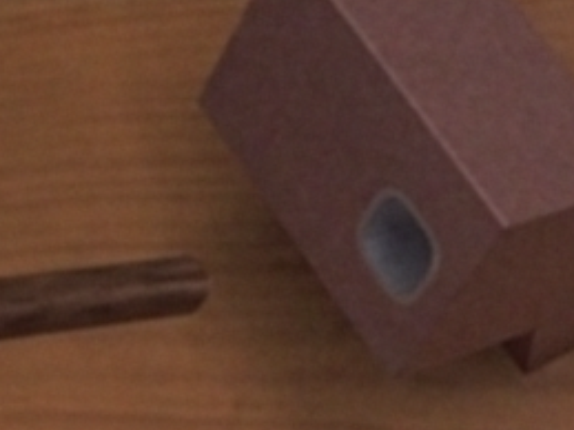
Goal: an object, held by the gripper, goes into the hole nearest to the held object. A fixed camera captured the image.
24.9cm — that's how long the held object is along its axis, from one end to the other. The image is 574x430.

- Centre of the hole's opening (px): (397, 246)
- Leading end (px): (195, 284)
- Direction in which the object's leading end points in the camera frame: [0.82, -0.10, 0.57]
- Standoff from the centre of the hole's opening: 35 mm
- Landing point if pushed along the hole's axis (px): (417, 216)
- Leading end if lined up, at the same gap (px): (178, 315)
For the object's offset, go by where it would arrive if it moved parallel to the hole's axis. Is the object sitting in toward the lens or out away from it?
in
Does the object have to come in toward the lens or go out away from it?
out
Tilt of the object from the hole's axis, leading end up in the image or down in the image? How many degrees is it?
Down, 8.0°
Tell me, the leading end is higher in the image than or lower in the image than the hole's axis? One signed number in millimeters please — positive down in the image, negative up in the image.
-3
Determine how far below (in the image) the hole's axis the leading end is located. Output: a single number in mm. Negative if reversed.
-3
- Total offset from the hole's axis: 6 mm
